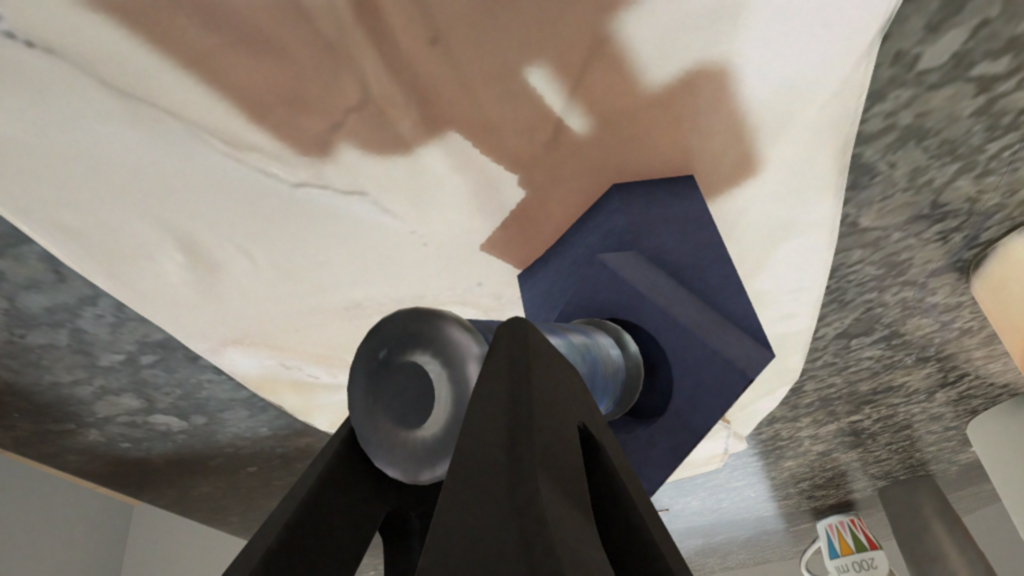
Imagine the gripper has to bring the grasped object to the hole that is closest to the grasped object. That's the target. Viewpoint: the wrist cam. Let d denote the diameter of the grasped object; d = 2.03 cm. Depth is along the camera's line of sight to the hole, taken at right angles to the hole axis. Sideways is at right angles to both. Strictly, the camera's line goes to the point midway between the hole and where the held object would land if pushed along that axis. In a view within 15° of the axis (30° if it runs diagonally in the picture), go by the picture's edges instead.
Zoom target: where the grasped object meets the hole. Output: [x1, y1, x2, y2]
[320, 36, 860, 576]
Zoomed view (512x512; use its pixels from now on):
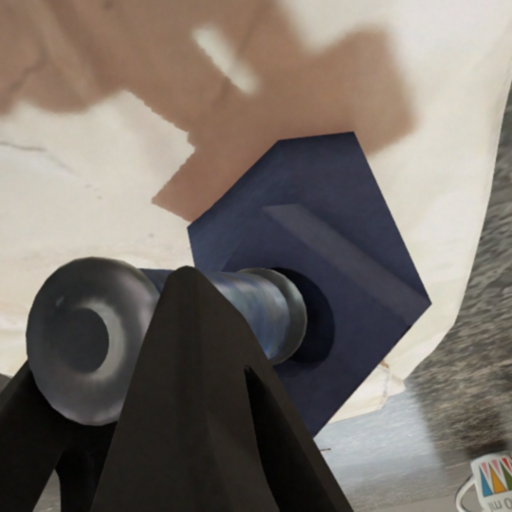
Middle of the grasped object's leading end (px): [261, 316]
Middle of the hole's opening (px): [279, 322]
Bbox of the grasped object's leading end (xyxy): [217, 268, 308, 365]
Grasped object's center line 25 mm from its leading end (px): [207, 323]
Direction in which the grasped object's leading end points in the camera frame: [0.49, 0.07, 0.87]
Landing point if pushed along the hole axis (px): [270, 312]
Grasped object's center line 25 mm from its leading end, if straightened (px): [200, 345]

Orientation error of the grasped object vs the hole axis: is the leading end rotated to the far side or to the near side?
Far side

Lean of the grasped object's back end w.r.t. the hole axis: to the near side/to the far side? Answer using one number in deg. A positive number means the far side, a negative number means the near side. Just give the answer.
-7.3

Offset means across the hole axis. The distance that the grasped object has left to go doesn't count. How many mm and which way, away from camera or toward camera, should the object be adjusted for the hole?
1 mm toward the camera.
